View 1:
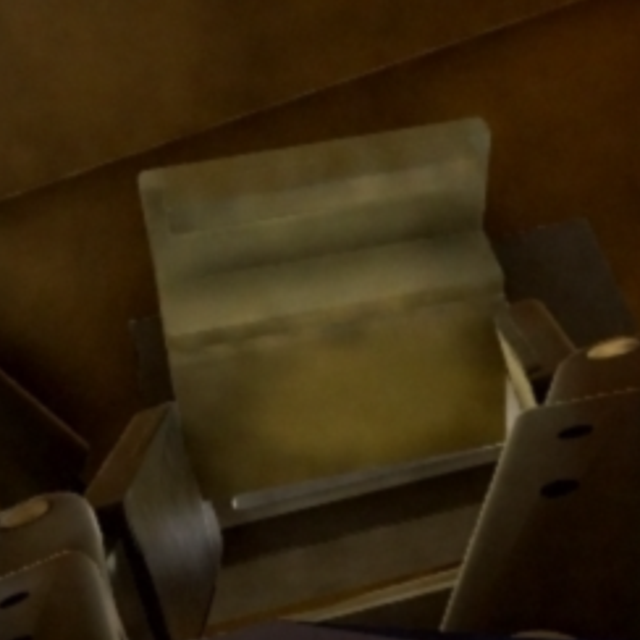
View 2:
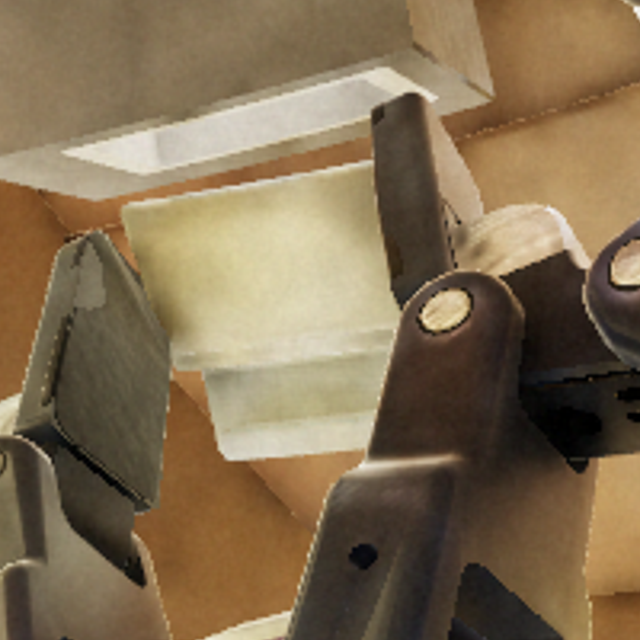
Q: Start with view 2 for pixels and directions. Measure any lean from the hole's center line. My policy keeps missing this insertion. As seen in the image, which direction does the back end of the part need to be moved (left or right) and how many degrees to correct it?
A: Left, 2 degrees
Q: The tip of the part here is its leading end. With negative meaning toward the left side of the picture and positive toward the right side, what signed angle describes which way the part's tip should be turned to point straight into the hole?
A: +2°
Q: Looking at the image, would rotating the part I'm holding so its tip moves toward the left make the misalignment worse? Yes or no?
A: Yes
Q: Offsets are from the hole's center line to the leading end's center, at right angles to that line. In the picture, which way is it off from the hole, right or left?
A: right
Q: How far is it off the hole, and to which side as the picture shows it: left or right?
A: 3.1 mm to the right
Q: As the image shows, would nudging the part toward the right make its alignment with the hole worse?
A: Yes
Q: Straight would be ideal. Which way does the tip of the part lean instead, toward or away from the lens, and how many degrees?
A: Toward the lens, 13°
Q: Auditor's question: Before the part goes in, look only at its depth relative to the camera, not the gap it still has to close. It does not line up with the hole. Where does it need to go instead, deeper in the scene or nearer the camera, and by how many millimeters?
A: Deeper in the scene, 6.1 mm
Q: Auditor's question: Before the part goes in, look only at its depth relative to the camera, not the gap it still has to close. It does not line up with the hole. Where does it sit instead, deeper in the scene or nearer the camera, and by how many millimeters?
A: Nearer the camera, 6.1 mm
